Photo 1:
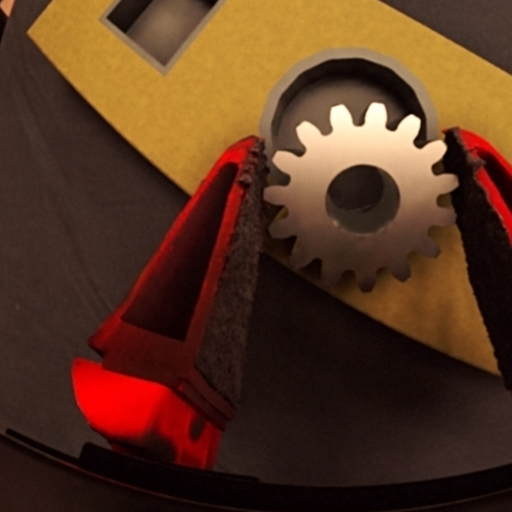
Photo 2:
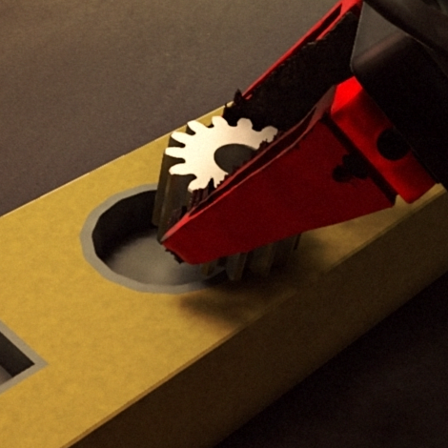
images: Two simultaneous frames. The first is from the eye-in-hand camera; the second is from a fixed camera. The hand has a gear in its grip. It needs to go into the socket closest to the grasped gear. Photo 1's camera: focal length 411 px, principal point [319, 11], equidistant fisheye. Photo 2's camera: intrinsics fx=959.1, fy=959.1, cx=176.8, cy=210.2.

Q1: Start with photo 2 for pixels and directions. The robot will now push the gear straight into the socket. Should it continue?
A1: Not yet. Swing the gear's upper end 9 degrees left and 2 degrees to the far side, pivoting on its bottom. Move the gear 16 mm left and 2 mm to the far side. Then guide it straight in.
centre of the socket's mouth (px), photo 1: [349, 131]
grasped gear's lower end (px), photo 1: [355, 186]
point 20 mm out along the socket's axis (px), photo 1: [352, 115]
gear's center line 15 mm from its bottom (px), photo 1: [359, 194]
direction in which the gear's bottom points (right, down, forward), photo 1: [0.03, 0.31, 0.95]
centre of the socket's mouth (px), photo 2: [169, 234]
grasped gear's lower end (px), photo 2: [224, 230]
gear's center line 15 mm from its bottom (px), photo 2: [234, 189]
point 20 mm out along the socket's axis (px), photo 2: [167, 178]
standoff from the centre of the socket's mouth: 3 mm
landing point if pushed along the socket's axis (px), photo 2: [224, 239]
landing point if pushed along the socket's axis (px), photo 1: [355, 187]

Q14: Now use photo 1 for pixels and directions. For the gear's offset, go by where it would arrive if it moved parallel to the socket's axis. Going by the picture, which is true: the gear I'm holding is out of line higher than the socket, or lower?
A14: lower

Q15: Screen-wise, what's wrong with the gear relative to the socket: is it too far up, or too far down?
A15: It's too far down on the screen.
